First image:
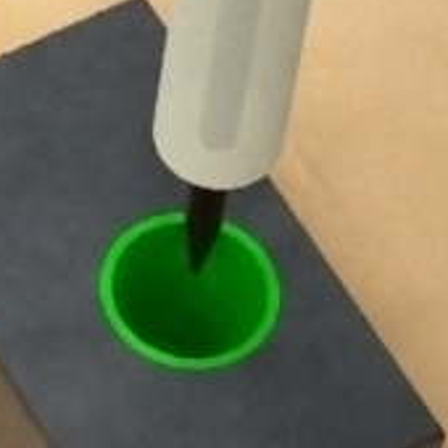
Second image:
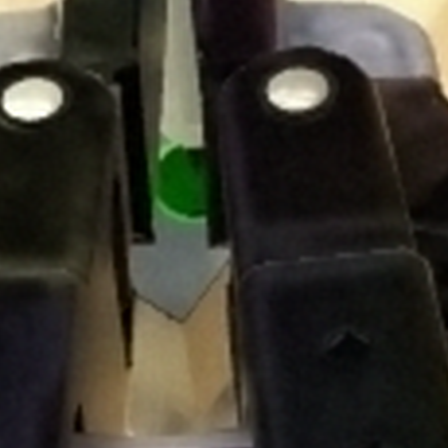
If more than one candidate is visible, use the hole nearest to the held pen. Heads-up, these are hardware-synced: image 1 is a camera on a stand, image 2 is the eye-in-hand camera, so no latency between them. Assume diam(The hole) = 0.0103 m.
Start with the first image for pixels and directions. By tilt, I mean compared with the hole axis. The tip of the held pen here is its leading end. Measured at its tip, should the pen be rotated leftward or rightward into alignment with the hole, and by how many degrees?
Leftward, 3°
